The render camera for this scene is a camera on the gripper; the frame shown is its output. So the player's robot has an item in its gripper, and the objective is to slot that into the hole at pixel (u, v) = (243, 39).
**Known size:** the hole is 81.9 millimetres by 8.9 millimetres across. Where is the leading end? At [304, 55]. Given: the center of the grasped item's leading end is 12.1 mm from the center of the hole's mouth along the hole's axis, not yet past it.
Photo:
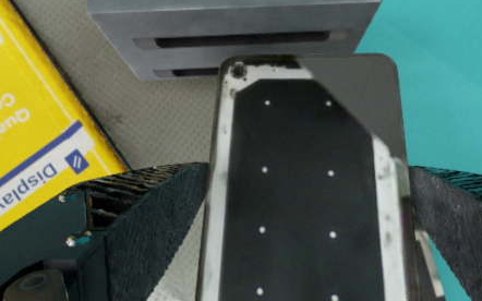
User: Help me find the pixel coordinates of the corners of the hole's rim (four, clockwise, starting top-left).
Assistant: [153, 38], [331, 30], [327, 40], [158, 48]

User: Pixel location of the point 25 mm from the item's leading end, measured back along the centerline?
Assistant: [304, 109]

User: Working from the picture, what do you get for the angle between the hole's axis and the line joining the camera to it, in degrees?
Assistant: 59

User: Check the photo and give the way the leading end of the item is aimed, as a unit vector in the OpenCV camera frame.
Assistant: [0.05, -0.93, 0.36]

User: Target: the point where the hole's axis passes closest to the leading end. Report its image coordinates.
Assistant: [244, 62]

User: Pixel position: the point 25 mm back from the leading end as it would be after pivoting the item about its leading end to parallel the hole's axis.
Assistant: [311, 108]

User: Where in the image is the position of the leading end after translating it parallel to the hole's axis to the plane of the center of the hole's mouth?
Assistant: [301, 32]

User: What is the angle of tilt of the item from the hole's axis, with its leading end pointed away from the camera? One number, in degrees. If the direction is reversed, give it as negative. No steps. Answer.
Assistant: -2

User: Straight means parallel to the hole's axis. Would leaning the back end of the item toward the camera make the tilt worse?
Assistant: No

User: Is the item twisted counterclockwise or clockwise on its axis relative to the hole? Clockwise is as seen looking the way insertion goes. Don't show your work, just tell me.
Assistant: counterclockwise

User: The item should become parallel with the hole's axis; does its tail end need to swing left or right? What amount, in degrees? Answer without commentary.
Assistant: 6° right

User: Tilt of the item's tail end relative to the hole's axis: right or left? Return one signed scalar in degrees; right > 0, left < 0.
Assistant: -6

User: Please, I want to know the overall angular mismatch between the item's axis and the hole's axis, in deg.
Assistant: 7
